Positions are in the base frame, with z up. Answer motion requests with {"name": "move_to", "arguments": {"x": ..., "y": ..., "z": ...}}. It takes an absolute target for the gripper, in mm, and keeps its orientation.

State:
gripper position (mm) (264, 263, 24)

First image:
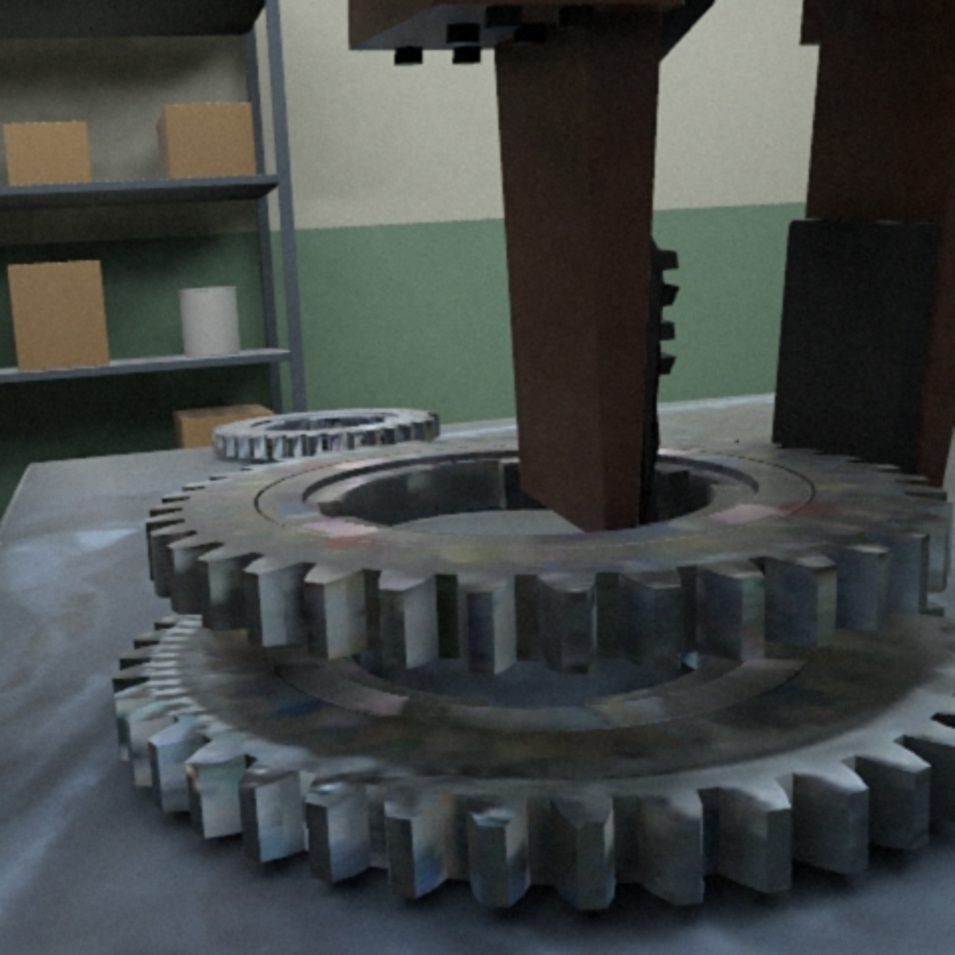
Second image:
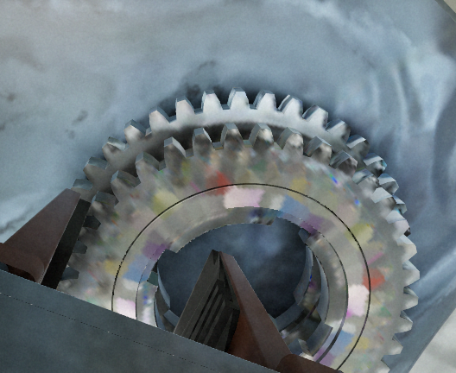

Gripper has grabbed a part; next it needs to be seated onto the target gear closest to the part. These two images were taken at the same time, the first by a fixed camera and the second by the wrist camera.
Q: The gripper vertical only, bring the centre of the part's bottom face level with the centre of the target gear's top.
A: {"name": "move_to", "arguments": {"x": 264, "y": 263, "z": 15}}
